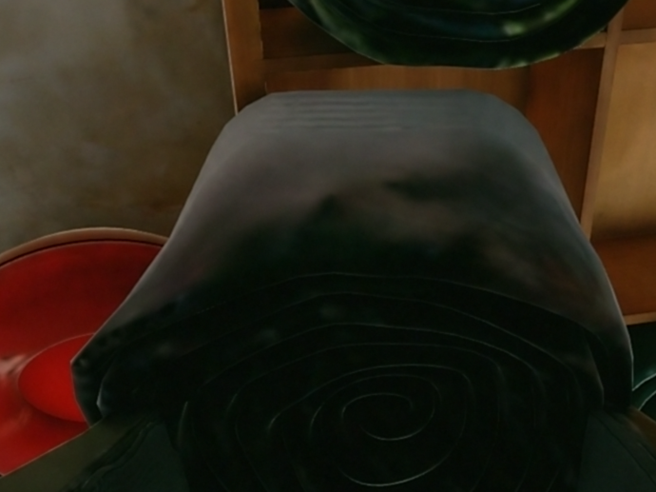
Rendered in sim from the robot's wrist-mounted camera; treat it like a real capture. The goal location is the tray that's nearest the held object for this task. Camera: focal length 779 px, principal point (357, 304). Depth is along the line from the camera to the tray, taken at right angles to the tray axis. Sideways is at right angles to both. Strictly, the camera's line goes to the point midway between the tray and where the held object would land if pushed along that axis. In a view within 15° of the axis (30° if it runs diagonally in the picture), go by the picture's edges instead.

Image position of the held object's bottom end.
(376, 252)

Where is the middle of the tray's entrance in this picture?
(435, 216)

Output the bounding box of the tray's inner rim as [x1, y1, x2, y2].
[263, 45, 608, 360]

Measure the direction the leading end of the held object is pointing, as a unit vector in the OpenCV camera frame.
[0.03, -0.57, 0.82]

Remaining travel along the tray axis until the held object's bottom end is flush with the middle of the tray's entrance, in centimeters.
1.45 cm

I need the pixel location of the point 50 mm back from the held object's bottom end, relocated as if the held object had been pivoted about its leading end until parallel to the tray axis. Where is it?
(427, 383)

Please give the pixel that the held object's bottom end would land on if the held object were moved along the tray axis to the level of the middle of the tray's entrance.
(365, 224)
